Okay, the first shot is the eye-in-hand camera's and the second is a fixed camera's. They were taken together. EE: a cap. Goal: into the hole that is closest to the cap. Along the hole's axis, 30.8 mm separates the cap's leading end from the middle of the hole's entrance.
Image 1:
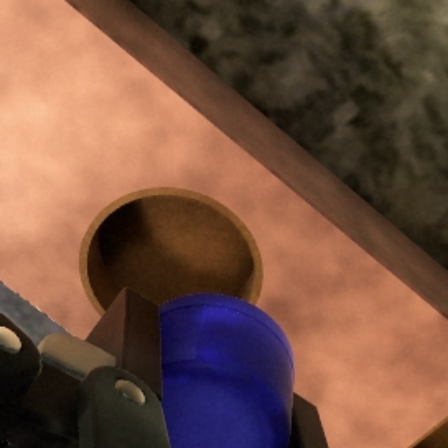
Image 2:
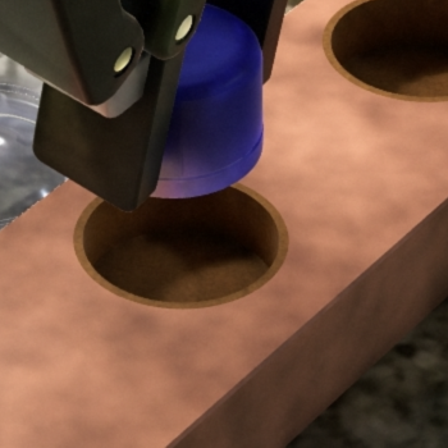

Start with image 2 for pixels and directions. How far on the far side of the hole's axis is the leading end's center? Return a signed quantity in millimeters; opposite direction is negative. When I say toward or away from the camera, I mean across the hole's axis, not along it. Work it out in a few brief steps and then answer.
Image 2: leading end at [173, 144], hole at [180, 238]
Image 1: leading end at [211, 363], hole at [170, 271]
Let g be the gap along the axis, d the offset away from image 2's camera, and s the offset to the right in image 2
s ≈ -1.4 mm
In image 2 it looks 16.3 mm out along the axis: 0.77 g + 0.64 d = 16.3
In image 1 it looks 11.7 mm across the axis (right is positive): -0.98 d - 0.2 s = 11.7
Solving: g = 30.9 mm, d = -11.7 mm
So: -11.7
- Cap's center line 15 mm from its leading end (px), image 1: [202, 413]
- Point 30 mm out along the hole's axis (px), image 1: [149, 349]
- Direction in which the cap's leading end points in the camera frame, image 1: [0.10, -0.45, 0.89]
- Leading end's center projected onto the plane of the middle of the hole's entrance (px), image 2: [172, 279]
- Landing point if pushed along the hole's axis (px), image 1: [224, 282]

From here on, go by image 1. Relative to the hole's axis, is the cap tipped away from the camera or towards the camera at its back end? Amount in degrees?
1° away

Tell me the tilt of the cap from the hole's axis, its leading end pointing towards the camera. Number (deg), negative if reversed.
1
